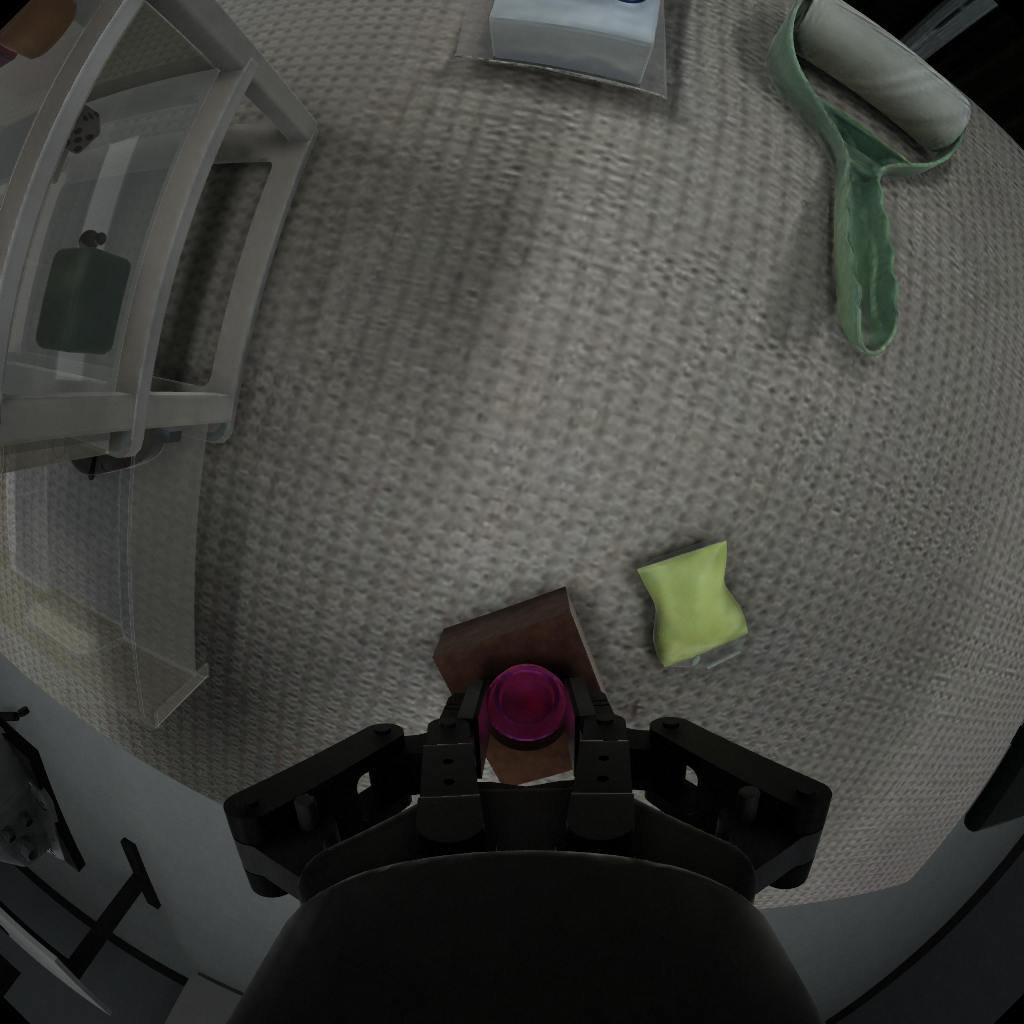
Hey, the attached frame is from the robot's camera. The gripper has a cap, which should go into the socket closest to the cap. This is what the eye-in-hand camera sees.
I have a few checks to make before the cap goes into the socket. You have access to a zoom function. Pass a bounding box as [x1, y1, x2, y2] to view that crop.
[390, 540, 660, 810]
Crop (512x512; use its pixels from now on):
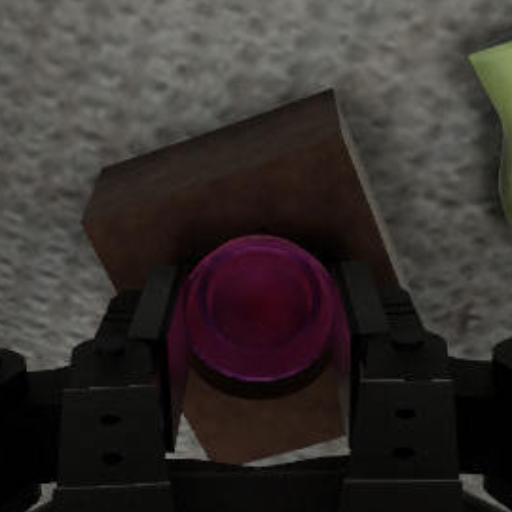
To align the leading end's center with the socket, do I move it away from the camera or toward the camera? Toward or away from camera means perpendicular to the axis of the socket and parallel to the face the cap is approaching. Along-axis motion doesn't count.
Away
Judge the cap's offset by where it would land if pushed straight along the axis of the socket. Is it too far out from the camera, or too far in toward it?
Too far in toward the camera, 17.8 mm.
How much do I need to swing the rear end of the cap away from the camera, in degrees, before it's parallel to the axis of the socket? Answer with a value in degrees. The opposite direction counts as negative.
9.1
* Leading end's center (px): x=259, y=292
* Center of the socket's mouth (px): x=258, y=343
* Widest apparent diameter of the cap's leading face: 129 px
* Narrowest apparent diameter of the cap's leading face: 115 px
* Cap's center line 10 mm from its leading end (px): x=259, y=312
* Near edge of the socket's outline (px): x=260, y=280
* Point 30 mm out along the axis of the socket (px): x=257, y=433
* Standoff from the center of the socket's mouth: 6.8 mm
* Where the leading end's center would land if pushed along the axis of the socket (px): x=259, y=274
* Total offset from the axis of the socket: 17.8 mm
